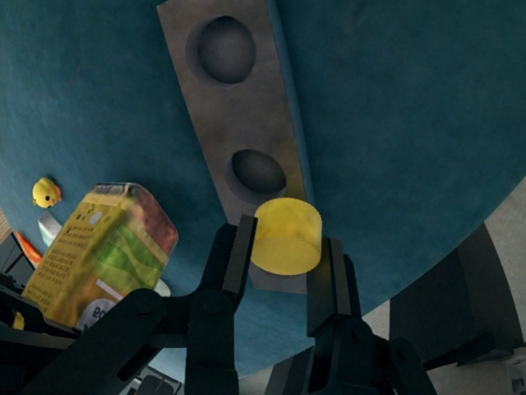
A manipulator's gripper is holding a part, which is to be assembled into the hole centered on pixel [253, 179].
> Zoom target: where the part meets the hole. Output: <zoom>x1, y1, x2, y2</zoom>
<zoom>160, 60, 420, 320</zoom>
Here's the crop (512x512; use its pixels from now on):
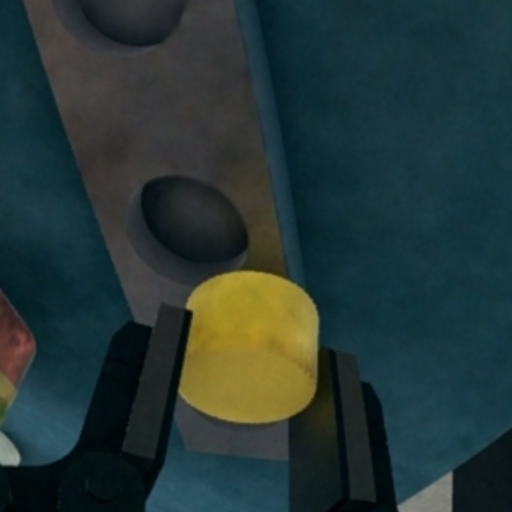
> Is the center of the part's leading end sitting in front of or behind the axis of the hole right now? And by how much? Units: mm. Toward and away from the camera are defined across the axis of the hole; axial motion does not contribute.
Behind, 4 mm
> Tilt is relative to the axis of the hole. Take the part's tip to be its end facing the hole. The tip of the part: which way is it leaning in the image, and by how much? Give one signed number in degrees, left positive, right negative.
11°
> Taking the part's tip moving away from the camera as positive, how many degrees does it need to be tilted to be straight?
5°
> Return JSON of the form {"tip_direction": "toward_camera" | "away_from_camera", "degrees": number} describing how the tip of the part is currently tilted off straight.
{"tip_direction": "toward_camera", "degrees": 5}
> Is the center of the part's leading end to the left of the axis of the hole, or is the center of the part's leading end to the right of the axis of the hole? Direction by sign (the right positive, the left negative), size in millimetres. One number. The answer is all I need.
22
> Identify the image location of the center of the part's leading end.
x=251, y=317
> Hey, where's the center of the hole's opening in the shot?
x=184, y=234
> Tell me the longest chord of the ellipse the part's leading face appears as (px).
132 px
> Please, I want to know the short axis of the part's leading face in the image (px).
85 px
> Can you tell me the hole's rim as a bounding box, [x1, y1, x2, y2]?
[124, 175, 248, 286]
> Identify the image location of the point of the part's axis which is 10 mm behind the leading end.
x=247, y=352
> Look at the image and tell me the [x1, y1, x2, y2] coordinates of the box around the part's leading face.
[186, 270, 318, 356]
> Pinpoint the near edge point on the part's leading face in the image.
x=278, y=275
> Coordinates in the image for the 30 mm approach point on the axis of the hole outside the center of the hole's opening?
x=135, y=314
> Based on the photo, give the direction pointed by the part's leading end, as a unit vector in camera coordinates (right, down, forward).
[0.15, -0.70, 0.70]
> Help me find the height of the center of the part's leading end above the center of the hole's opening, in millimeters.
12 mm
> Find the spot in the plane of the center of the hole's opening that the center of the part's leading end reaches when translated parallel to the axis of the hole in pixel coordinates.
x=263, y=285
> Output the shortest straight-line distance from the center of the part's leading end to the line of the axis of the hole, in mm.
23 mm
